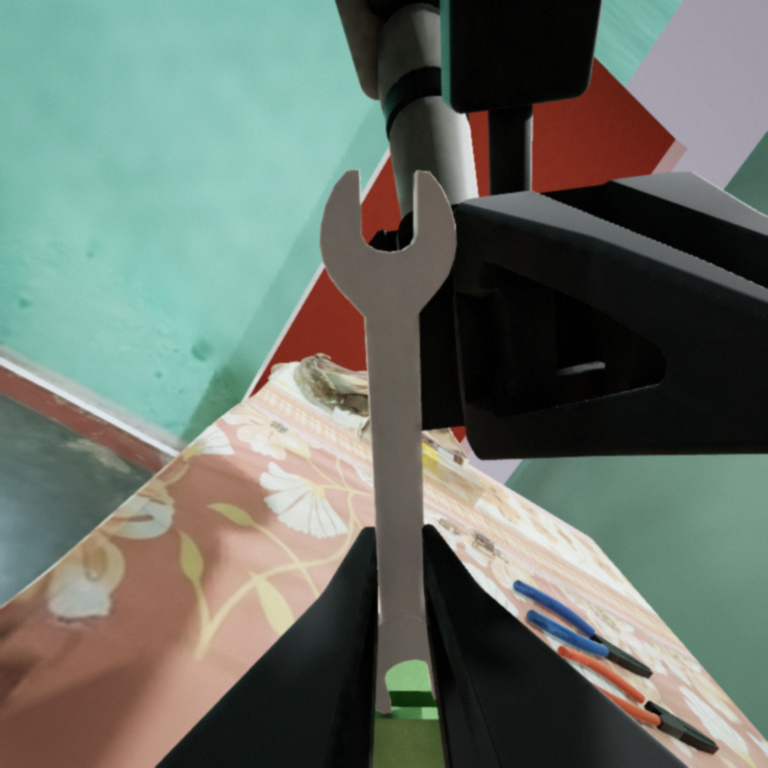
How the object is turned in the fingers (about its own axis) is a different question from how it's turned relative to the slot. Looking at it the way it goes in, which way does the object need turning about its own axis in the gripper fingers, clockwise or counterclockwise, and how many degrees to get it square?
10° clockwise

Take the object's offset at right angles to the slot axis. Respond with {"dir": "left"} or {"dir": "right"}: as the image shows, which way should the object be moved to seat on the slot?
{"dir": "right"}

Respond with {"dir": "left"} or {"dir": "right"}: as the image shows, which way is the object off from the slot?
{"dir": "left"}

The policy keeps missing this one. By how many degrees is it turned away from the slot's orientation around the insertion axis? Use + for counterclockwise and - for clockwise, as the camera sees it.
10°

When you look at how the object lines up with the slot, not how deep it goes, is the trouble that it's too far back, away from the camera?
No

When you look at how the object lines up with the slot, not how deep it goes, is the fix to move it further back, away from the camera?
Yes

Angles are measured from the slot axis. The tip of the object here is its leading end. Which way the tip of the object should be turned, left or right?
It should be turned to the left.

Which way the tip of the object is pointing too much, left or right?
It points too much to the right.

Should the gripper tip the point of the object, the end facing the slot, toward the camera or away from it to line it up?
Toward the camera
